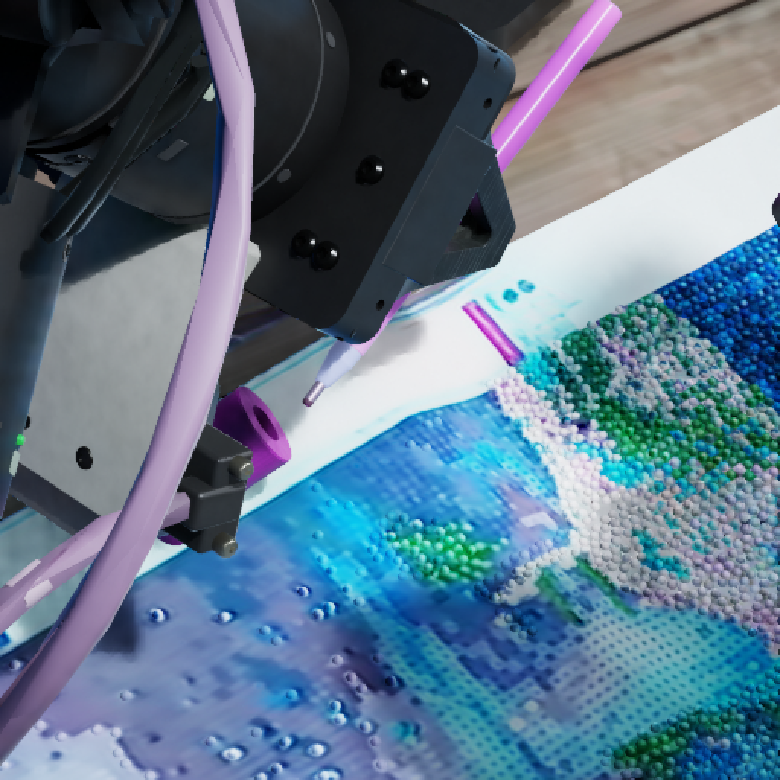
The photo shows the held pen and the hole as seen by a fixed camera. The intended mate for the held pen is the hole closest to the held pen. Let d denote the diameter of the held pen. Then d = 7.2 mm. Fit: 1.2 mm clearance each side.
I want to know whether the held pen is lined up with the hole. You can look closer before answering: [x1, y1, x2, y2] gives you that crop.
[220, 340, 390, 510]
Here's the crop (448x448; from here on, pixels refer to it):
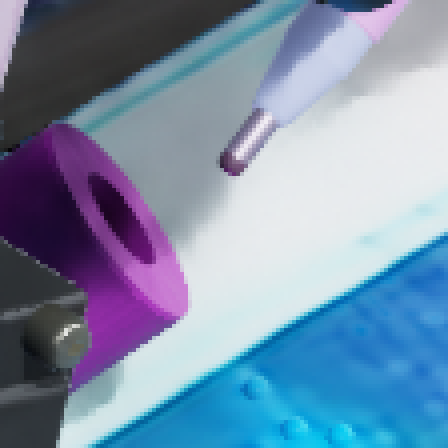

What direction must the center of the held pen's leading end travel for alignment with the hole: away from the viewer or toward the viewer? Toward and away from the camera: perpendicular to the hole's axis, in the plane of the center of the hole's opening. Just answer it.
Away

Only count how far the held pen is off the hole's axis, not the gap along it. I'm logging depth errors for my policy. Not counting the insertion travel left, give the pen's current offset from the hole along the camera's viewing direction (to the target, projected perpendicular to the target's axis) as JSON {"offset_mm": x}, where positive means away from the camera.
{"offset_mm": -9.5}
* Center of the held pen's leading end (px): [226, 170]
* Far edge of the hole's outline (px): [133, 211]
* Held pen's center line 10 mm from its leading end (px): [297, 78]
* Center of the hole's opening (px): [121, 219]
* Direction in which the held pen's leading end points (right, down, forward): [-0.59, 0.78, -0.18]

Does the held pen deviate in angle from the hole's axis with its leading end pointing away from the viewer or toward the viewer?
Toward
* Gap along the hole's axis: 12.7 mm
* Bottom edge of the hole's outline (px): [152, 265]
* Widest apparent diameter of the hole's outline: 111 px
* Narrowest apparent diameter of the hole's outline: 29 px

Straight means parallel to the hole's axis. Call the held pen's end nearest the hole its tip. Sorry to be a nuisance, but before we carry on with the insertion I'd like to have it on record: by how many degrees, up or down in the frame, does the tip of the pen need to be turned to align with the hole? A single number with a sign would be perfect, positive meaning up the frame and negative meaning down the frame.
+18.3°

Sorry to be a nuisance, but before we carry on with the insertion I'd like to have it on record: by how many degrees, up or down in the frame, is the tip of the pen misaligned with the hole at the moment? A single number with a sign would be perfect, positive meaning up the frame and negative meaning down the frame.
-18.3°
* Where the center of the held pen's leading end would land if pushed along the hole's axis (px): [108, 250]
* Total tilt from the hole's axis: 29.9 degrees
